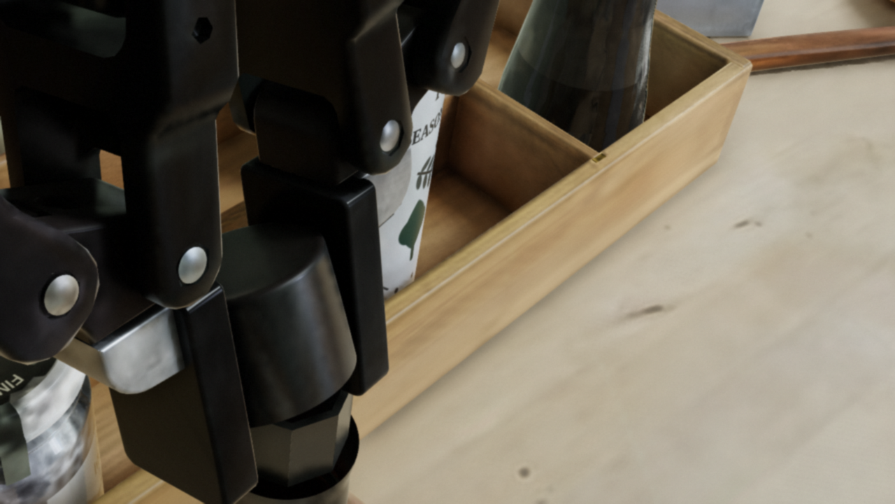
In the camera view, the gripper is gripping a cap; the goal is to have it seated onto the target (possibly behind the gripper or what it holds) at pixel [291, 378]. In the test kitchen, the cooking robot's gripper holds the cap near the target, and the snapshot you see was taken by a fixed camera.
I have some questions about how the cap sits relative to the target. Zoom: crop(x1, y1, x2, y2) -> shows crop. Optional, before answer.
crop(80, 134, 450, 504)
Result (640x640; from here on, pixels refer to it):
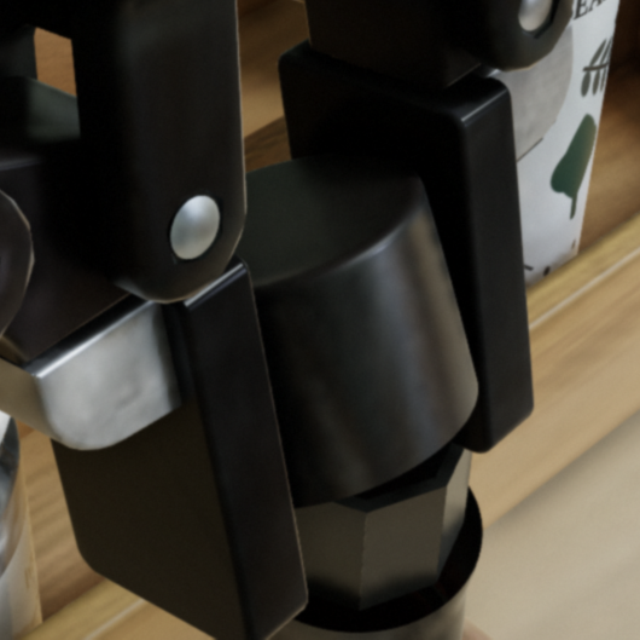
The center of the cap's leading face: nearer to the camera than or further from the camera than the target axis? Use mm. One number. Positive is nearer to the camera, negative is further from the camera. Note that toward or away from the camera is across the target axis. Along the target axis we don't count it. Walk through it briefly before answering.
Lower end at [336, 423], target at [365, 423]
Gap along the axis ≈ 14.7 mm
Pushed straight on, it lands at [330, 525]
Its miss has a component of 103.5 px nearer to the camera
Scale that way ≈ 8.3 px/mm
Offset = 103.5 / 8.3 = 12.5 mm
Final answer: 12.5
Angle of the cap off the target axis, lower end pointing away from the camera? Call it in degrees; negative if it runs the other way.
-20
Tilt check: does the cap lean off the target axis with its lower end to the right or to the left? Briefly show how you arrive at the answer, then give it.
Lower end at [336, 423]
20 mm back along its center line: [267, 224]
If it were straight, that would be at [345, 265]
The difference has a component of 82.8 px to the left
At about 12.21 px/mm, that's 82.8 / 12.21 = 6.8 mm
Its top leans asin(6.8 / 20) = 20° that way, so its lower end points to the right
Final answer: right
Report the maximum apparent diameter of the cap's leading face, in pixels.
299 px
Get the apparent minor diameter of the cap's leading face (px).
138 px
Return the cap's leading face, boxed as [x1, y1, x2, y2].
[192, 345, 478, 510]
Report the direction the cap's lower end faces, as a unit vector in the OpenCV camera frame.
[0.23, 0.88, 0.42]
